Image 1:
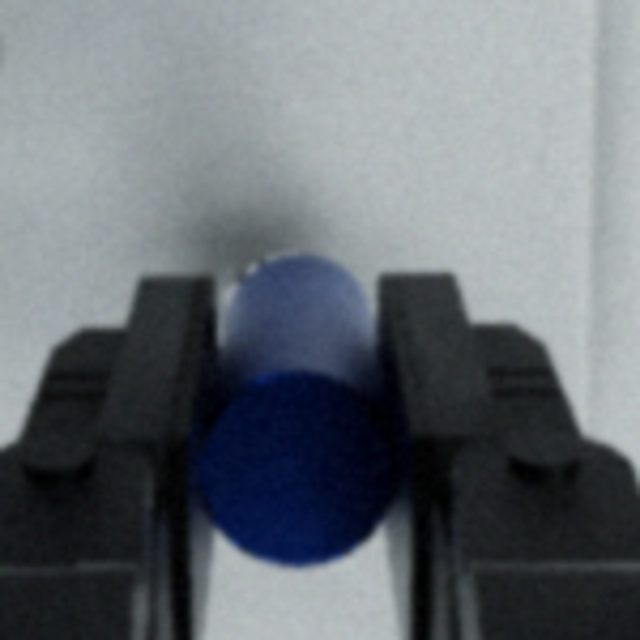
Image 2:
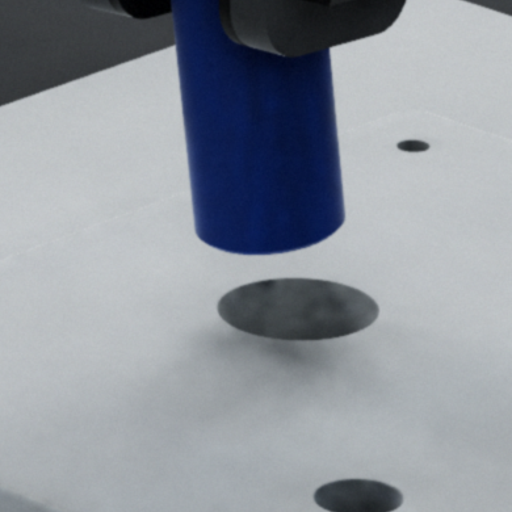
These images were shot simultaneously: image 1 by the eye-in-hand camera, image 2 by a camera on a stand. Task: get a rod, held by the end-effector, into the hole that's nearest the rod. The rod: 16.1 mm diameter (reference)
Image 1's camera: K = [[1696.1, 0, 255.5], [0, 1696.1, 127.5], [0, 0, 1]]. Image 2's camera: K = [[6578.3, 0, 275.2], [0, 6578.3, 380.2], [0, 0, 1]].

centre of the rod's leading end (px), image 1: (299, 326)
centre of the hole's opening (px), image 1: (296, 326)
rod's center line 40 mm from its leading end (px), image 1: (297, 436)
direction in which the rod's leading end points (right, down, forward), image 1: [0.03, -0.12, 0.99]
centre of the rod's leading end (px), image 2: (270, 226)
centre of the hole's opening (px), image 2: (298, 308)
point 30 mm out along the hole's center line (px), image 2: (304, 45)
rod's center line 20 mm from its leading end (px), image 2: (253, 52)
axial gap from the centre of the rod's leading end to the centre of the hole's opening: 10.1 mm
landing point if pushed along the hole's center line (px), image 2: (268, 313)
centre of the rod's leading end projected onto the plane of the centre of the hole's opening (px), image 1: (305, 298)
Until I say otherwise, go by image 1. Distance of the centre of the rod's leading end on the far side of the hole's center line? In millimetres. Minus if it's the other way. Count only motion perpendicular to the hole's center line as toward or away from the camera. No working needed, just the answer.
-3.6
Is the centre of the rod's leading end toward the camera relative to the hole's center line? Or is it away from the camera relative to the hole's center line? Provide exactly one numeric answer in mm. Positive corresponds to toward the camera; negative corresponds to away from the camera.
3.6
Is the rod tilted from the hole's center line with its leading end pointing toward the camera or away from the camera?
away
